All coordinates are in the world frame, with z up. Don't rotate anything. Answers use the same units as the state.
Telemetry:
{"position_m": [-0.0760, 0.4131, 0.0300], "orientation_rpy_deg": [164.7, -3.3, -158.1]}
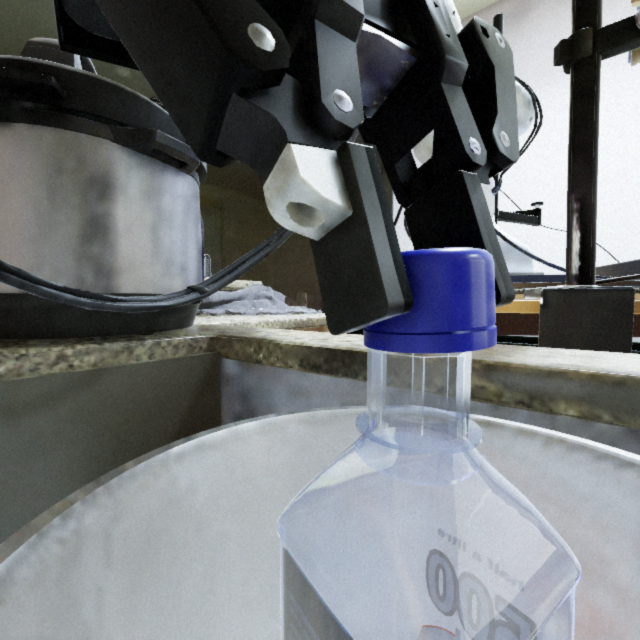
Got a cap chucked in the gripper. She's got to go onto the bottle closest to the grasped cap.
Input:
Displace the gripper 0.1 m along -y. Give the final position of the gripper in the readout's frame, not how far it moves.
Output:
[-0.0760, 0.3131, 0.0300]
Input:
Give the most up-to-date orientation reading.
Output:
[164.7, -3.3, -158.1]
